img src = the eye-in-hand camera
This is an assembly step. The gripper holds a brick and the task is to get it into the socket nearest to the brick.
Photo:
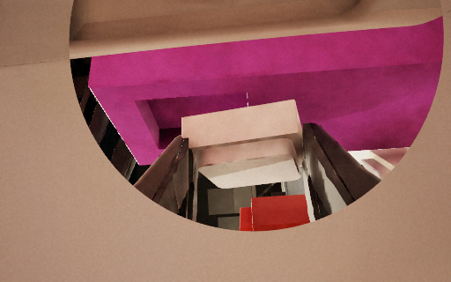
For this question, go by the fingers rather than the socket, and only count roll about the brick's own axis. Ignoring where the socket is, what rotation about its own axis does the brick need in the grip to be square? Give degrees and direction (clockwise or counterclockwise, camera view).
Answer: 9.5° clockwise
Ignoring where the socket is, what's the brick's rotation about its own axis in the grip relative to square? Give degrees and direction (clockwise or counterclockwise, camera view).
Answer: 9.5° counterclockwise
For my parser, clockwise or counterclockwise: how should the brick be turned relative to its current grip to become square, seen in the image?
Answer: clockwise
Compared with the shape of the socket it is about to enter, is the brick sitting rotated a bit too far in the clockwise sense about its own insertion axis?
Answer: No
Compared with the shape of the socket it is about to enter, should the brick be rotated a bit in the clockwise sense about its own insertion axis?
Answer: Yes
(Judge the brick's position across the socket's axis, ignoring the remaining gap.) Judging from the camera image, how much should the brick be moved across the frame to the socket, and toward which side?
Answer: 16 mm toward the left
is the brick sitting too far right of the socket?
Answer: yes
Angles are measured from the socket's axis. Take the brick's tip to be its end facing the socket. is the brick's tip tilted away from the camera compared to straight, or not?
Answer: no
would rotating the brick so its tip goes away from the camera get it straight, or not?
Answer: yes
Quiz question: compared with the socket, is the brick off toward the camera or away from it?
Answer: Toward it
